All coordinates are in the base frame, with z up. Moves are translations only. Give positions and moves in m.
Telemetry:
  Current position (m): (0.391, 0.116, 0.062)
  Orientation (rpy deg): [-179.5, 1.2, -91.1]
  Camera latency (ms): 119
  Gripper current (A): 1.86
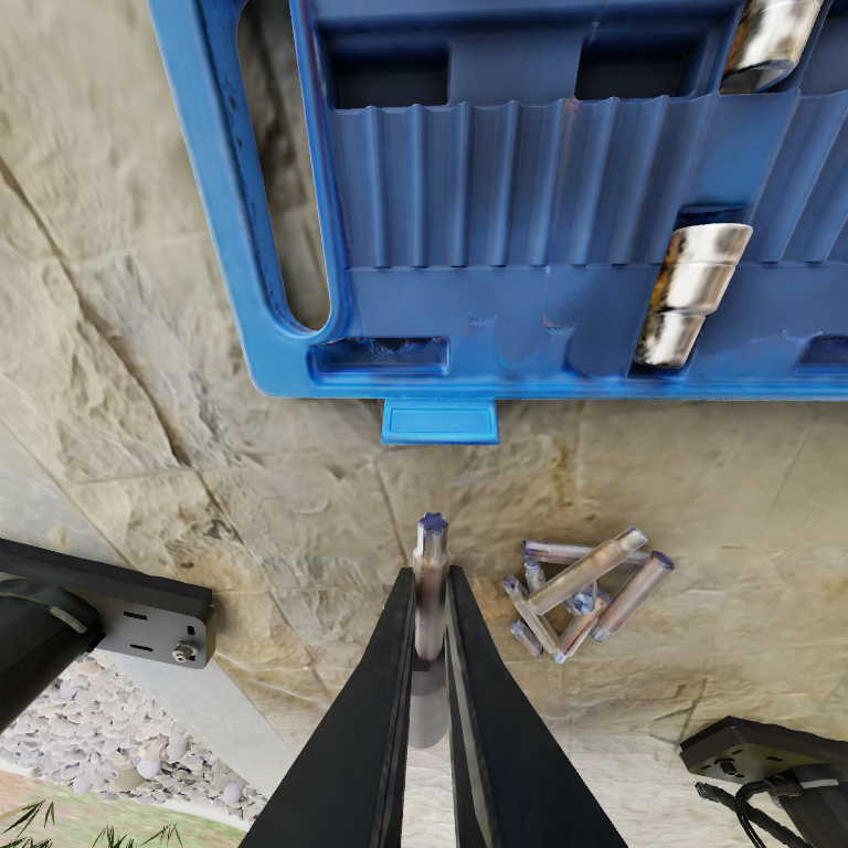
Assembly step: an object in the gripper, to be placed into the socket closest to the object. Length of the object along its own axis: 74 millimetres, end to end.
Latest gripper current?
1.86 A
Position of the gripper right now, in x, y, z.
(0.391, 0.116, 0.062)
